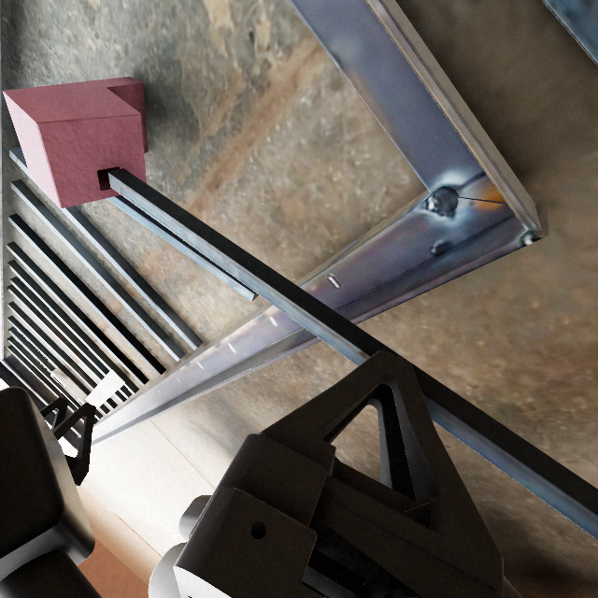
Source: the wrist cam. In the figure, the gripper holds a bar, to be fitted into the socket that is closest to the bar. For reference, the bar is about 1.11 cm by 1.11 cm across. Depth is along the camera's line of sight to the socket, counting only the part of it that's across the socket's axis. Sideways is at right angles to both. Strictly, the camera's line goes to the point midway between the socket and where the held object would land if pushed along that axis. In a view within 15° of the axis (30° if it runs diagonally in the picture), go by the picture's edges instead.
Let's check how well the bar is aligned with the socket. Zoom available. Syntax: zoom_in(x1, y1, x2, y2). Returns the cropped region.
zoom_in(70, 120, 170, 220)
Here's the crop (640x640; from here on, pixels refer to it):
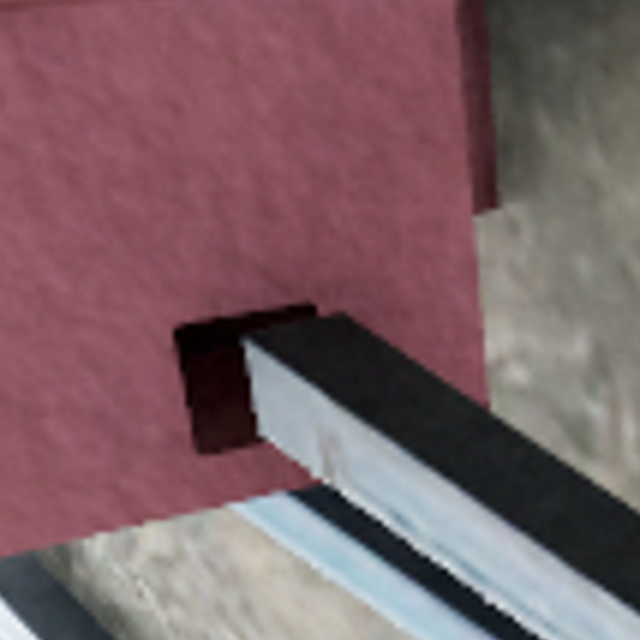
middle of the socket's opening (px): (256, 379)
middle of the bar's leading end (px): (301, 372)
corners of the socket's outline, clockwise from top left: (171, 325), (317, 300), (334, 428), (196, 458)
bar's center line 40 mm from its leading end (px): (548, 545)
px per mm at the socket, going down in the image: 9.8
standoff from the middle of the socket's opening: 7.1 mm
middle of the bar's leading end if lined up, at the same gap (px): (293, 412)
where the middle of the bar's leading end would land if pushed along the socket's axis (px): (264, 338)
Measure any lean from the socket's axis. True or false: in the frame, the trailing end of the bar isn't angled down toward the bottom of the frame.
True
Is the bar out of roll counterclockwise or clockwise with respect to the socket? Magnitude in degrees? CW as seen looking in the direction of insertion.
clockwise, 0.1°
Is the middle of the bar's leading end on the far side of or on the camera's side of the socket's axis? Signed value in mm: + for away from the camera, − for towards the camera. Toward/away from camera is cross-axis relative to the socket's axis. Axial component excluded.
-2.6
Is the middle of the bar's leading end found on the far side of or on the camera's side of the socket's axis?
camera's side
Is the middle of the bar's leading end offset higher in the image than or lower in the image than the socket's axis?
higher
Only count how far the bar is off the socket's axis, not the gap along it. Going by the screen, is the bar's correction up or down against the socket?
The correction is down on the screen.
